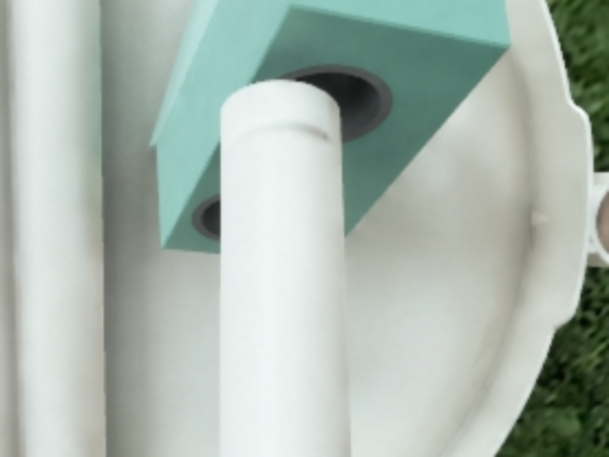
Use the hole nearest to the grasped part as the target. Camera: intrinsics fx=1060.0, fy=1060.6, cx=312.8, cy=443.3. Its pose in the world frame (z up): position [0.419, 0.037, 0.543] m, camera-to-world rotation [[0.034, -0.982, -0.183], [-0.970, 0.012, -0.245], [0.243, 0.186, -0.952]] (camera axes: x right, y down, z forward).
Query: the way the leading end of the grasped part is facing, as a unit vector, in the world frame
[0.89, -0.06, -0.44]
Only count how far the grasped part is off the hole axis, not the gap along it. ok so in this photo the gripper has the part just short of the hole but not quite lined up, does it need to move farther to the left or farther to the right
farther to the right
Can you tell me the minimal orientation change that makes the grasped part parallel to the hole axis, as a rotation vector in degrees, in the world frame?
[1, 1, 3]
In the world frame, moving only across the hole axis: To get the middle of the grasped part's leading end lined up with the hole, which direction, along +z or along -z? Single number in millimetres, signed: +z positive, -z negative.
-4.5
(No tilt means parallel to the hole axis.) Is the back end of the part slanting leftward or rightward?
It slants leftward.
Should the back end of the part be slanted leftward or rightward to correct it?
It should be slanted rightward.
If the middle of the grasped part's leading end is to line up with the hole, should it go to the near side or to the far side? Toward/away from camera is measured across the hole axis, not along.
far side
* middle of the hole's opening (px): (322, 108)
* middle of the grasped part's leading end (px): (280, 115)
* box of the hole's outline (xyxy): [264, 72, 381, 140]
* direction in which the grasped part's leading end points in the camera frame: [-0.02, -0.96, 0.27]
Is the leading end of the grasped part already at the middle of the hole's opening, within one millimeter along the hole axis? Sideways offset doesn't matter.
no
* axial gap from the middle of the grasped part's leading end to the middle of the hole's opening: 6.2 mm
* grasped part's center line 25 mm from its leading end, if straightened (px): (287, 205)
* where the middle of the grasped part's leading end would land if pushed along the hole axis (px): (278, 93)
